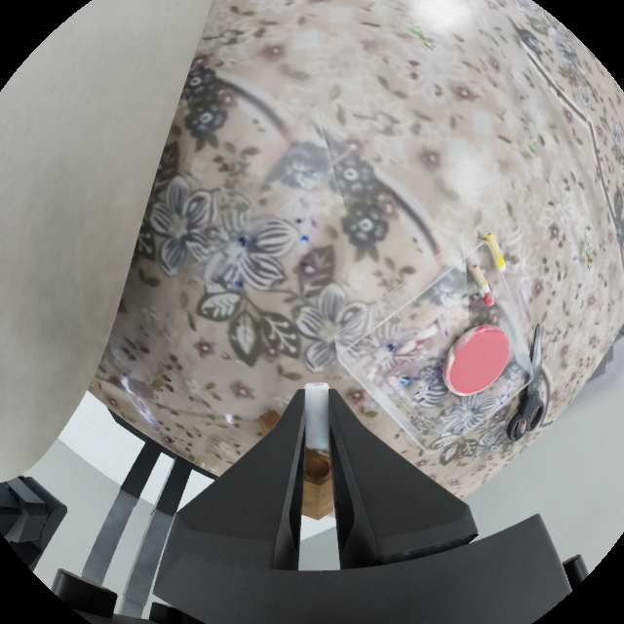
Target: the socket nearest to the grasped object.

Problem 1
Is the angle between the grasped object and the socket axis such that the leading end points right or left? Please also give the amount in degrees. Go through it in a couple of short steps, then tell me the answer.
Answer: Leading end at (317, 446)
20 mm back along its center line: (316, 403)
If it were straight, that would be at (318, 414)
The difference has a component of 1.6 px left
At about 2.49 px/mm, that's 1.6 / 2.49 = 0.6 mm
Its back end leans asin(0.6 / 20) = 2° that way, so its leading end points right
Answer: Right, 2°
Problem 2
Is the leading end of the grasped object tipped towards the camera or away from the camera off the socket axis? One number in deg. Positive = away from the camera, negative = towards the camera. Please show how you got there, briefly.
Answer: If it were straight, the grasped object would be seen about 40° from end-on
It's seen about 66° from end-on
Its back end leans 66 - 40 = 26° away from the camera, so its leading end points towards the camera
Answer: -26
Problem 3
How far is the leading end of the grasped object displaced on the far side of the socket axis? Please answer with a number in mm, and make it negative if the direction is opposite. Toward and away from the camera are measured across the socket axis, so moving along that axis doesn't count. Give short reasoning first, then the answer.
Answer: Leading end at (317, 446), socket at (317, 468)
Gap along the axis ≈ 16.8 mm
Pushed straight in, it lands at (316, 467)
Its miss has a component of 0.5 px away from the camera
Scale that way ≈ 1.64 px/mm
Offset = 0.5 / 1.64 = 0.3 mm
Answer: 0.3
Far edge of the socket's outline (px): (317, 458)
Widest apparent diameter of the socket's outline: 26 px
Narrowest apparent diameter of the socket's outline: 20 px
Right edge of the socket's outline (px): (330, 468)
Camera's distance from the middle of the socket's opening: 13.2 cm
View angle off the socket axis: 35°
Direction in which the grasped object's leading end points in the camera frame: [0.01, 1.00, -0.09]
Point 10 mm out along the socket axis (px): (317, 456)
